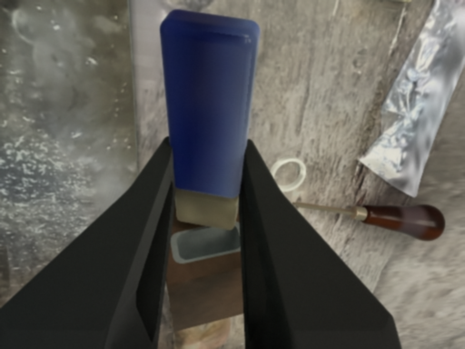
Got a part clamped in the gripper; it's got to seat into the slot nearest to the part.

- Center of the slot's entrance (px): (209, 241)
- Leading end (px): (207, 216)
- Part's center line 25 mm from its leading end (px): (209, 174)
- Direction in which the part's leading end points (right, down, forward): [-0.07, 0.69, 0.72]
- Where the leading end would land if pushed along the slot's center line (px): (207, 224)
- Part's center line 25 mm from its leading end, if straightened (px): (208, 174)
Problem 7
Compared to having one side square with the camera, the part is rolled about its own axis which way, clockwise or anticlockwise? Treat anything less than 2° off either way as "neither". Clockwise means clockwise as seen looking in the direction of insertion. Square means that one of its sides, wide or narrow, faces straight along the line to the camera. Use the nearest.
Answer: Clockwise
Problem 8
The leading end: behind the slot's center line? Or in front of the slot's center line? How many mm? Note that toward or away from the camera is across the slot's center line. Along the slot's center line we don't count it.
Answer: 7.8 mm behind
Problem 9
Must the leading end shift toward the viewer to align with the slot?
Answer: Yes
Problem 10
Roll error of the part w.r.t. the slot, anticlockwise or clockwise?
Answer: Clockwise
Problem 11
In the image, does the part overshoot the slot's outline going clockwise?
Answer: Yes.
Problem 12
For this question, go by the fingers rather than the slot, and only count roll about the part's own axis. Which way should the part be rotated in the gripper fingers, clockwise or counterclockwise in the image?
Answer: Counterclockwise
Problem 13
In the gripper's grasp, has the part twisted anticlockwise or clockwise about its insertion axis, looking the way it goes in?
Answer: Clockwise
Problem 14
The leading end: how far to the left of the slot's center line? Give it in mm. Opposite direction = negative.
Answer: 0.9
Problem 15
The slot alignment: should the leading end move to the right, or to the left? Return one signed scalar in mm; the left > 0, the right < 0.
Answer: -0.9
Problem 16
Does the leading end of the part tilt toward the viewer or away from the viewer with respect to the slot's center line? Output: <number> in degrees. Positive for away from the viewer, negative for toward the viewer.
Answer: -1
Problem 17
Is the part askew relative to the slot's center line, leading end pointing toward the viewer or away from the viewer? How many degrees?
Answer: 1° toward
